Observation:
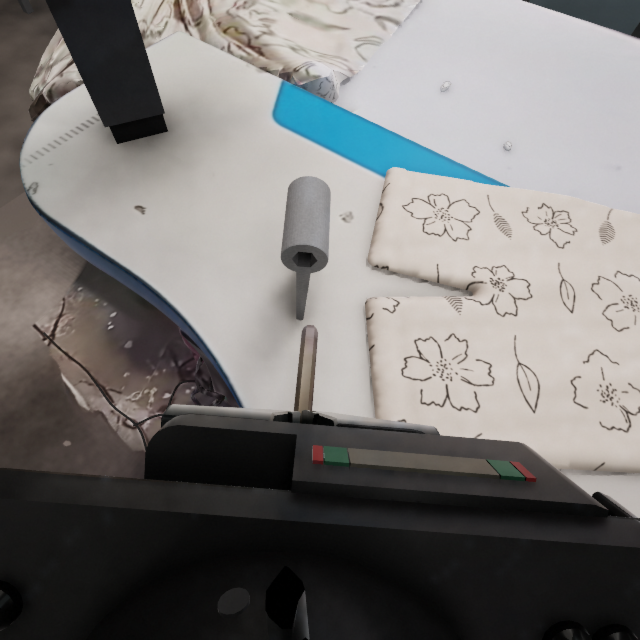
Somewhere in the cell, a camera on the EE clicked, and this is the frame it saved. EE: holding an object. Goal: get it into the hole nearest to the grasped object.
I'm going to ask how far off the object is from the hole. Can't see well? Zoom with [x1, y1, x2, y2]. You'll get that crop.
[210, 200, 430, 420]
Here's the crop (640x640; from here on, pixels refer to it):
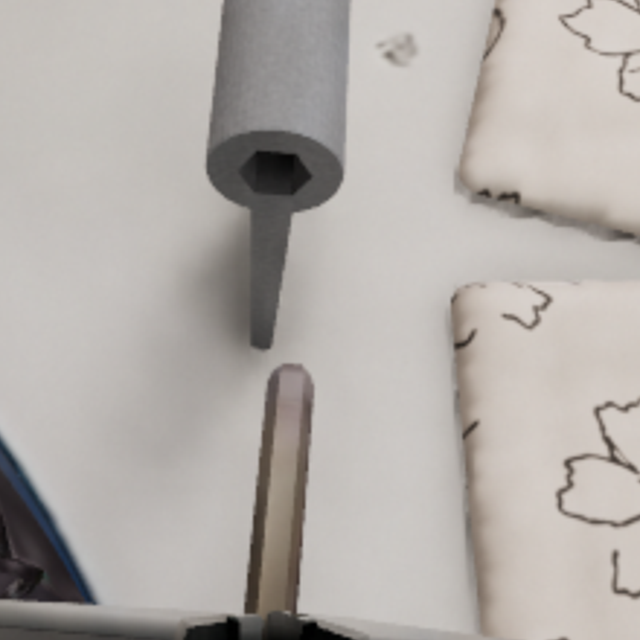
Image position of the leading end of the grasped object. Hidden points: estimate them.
(291, 371)
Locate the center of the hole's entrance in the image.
(274, 173)
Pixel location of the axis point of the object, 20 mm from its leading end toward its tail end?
(280, 503)
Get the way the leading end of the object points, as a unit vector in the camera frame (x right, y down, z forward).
[0.07, -0.87, 0.49]
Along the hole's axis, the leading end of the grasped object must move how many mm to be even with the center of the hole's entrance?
32.7 mm
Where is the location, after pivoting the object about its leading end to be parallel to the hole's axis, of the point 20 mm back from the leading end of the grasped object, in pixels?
(284, 504)
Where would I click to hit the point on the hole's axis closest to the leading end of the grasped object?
(261, 361)
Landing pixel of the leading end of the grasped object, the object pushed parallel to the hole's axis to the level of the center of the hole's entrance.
(302, 185)
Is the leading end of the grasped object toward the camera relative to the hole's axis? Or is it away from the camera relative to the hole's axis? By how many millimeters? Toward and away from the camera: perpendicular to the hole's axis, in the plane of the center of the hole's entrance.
Away, 2.3 mm
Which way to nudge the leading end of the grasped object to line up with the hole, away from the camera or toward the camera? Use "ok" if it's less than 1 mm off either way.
Toward
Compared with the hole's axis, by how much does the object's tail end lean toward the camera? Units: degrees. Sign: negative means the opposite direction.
0.9
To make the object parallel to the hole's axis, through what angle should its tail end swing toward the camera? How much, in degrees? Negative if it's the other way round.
-0.9
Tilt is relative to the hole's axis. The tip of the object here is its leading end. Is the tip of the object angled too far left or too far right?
Too far right
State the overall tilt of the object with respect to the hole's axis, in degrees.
1.8 deg
